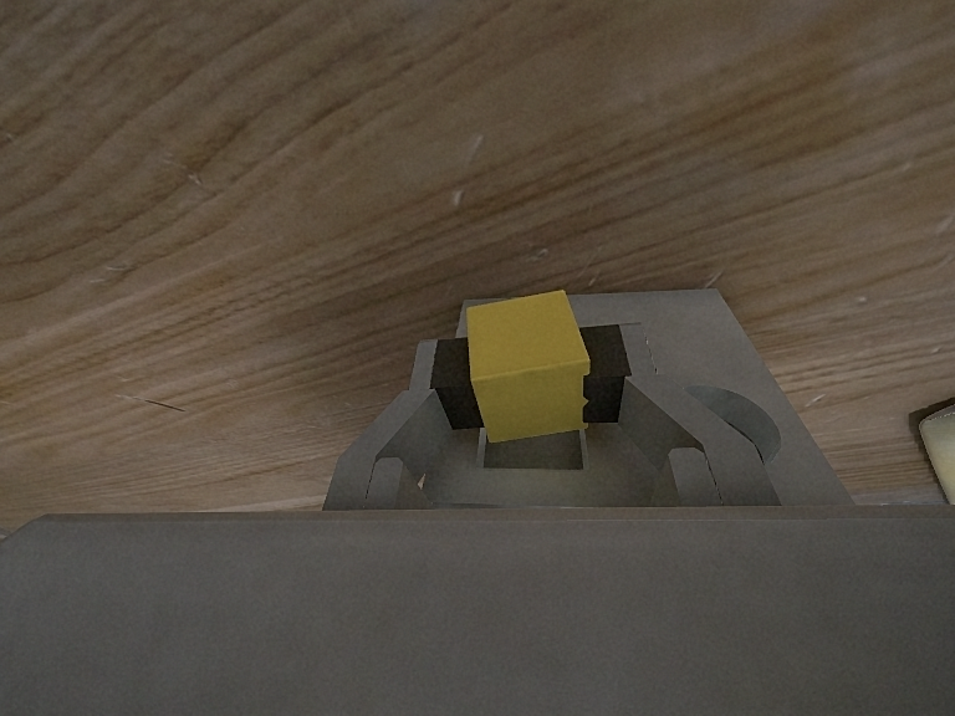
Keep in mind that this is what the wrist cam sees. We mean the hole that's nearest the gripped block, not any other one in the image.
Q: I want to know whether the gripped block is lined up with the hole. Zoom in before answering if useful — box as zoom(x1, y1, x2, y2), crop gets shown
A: zoom(430, 300, 650, 520)
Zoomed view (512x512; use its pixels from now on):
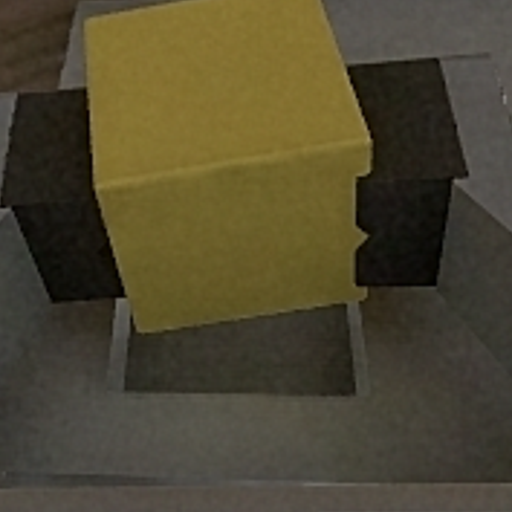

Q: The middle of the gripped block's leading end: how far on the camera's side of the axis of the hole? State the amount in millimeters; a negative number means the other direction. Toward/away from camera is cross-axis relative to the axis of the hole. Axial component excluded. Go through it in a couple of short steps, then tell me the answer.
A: Leading end at [233, 228], hole at [235, 290]
Gap along the axis ≈ 8.9 mm
Pushed straight in, it lands at [236, 278]
Its miss has a component of 12.0 px farther from the camera
Scale that way ≈ 6.5 px/mm
Offset = 12.0 / 6.5 = 1.8 mm
=> -1.8

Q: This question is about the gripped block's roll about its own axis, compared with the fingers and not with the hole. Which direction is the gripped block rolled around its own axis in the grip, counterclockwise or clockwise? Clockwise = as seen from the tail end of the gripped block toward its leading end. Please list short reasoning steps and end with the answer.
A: Across its leading end, its midline runs from [128, 245] to [341, 211]
Square in the fingers, that would run from [128, 235] to [343, 222]
So it's rolled about 7° counterclockwise
=> counterclockwise

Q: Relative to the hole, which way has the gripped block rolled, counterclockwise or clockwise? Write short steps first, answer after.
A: Across its leading end, its midline runs from [128, 245] to [341, 211]
Matched to the hole, that would run from [128, 233] to [343, 223]
So it's rolled about 9° counterclockwise
=> counterclockwise

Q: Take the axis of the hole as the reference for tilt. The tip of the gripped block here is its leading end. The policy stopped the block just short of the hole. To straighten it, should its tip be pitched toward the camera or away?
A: Its tip should be pitched toward the camera.

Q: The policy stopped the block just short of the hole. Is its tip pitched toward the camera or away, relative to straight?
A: Its tip is pitched away from the camera.

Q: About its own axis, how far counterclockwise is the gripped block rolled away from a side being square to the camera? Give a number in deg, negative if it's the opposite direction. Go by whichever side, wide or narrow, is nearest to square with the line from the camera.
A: 3

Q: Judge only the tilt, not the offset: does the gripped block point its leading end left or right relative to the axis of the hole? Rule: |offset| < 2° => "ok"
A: right

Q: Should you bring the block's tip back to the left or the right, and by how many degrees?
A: The left, 3°

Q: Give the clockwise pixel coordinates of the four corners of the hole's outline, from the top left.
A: [127, 205], [346, 203], [370, 396], [105, 391]

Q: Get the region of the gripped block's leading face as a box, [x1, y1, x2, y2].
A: [121, 134, 368, 336]

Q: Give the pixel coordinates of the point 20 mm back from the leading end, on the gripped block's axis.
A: [216, 106]
